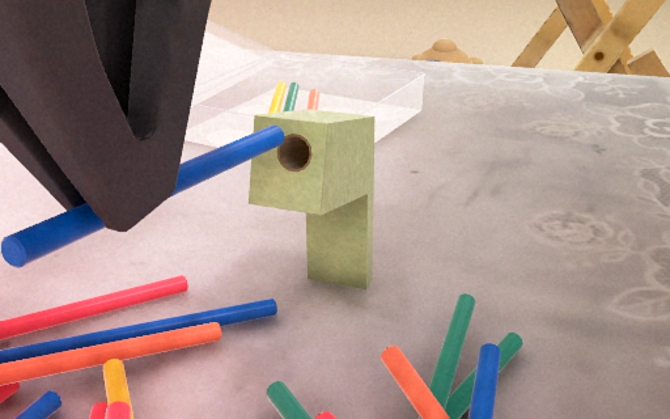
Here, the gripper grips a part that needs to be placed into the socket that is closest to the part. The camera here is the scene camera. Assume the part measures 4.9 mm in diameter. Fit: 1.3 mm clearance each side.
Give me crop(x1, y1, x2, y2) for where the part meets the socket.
crop(190, 50, 330, 190)
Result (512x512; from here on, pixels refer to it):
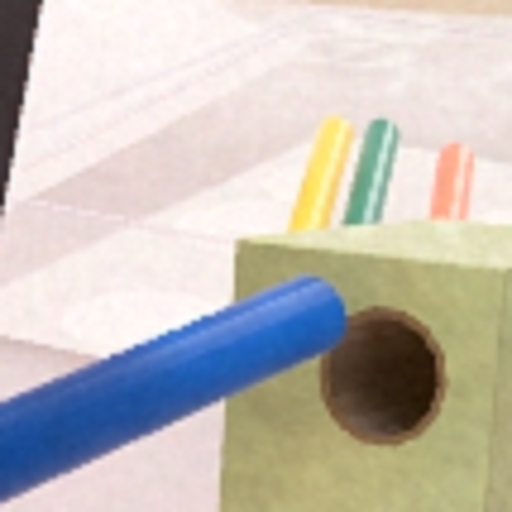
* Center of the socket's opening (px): x=382, y=377
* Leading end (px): x=315, y=313
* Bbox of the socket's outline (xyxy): [326, 317, 438, 436]
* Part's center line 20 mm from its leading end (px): x=133, y=393
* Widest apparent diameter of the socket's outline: 121 px
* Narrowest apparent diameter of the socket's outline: 109 px
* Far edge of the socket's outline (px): x=327, y=387
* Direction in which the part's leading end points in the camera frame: [0.43, -0.30, 0.85]
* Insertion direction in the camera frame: [0.32, -0.15, 0.93]
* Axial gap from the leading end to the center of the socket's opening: 0.0064 m
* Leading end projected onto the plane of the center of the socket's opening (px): x=355, y=306
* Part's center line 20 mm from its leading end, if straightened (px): x=169, y=336
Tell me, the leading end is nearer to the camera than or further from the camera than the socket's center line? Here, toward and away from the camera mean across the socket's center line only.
Further
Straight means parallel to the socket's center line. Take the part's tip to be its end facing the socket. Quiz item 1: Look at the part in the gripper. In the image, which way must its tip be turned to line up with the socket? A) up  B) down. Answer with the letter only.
B
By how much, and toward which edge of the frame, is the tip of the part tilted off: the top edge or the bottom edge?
7.7° toward the top edge
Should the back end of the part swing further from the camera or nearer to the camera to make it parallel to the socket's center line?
Nearer
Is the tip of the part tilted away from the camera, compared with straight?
No
